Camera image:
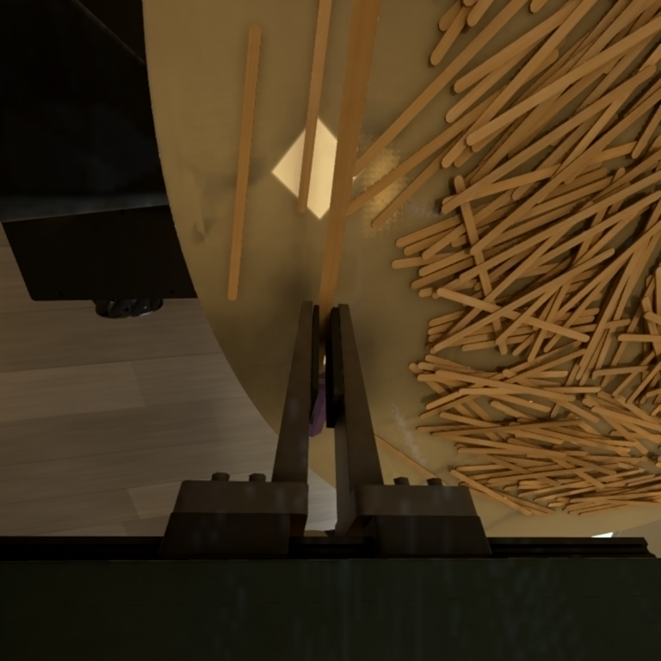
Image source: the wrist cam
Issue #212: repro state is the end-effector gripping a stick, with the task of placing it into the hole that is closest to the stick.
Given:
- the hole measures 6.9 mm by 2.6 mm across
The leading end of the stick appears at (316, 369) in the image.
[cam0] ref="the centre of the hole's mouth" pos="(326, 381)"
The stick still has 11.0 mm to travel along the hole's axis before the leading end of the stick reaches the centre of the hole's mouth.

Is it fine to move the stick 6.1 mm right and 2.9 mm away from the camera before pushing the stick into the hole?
No. Swing the stick's rear end 4 degrees right, pivoting on its leading end. Twist it 15 degrees counterclockwise, as seen from its rear end. Then make that move, and guide it straight in.
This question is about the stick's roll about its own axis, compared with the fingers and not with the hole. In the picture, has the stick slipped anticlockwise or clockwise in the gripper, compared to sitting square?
clockwise
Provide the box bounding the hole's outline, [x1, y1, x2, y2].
[319, 379, 332, 384]
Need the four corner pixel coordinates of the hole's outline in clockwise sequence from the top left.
(319, 379), (332, 379), (332, 384), (319, 383)
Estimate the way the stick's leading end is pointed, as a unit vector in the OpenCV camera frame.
[-0.12, 0.70, 0.70]
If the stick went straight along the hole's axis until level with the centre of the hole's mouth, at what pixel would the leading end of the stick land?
(313, 382)
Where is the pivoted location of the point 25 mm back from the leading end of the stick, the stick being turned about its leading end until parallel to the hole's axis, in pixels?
(326, 334)
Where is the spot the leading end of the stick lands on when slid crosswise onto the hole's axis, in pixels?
(330, 368)
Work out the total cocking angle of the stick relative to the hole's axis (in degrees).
4 degrees
